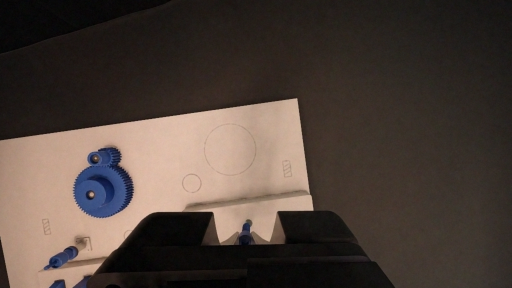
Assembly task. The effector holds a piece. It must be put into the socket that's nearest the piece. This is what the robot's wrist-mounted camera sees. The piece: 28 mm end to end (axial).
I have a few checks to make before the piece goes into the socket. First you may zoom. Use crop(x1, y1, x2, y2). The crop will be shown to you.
crop(200, 170, 300, 270)
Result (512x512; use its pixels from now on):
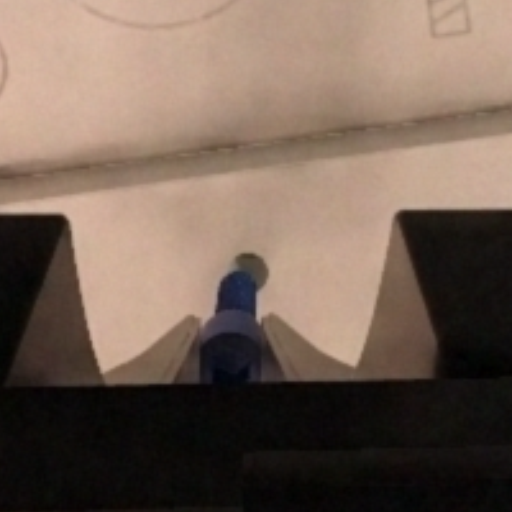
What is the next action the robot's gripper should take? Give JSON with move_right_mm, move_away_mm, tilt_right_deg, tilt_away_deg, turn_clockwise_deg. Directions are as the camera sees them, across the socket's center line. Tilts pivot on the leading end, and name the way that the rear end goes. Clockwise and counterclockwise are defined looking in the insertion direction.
{"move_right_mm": 1.8, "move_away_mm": -1.6, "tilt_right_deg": 0, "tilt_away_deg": 5, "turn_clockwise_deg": 0}
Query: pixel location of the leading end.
(237, 289)
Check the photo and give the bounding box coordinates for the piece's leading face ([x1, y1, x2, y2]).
[218, 269, 257, 309]
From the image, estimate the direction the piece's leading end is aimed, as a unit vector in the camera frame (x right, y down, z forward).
[-0.01, 0.05, 1.00]
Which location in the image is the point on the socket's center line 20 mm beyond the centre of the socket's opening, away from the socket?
(242, 331)
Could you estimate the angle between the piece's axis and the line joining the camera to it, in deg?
26
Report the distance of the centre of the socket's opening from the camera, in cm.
19.0 cm
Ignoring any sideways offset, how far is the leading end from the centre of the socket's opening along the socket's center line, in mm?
3.6 mm
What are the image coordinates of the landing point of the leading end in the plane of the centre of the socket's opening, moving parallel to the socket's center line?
(238, 279)
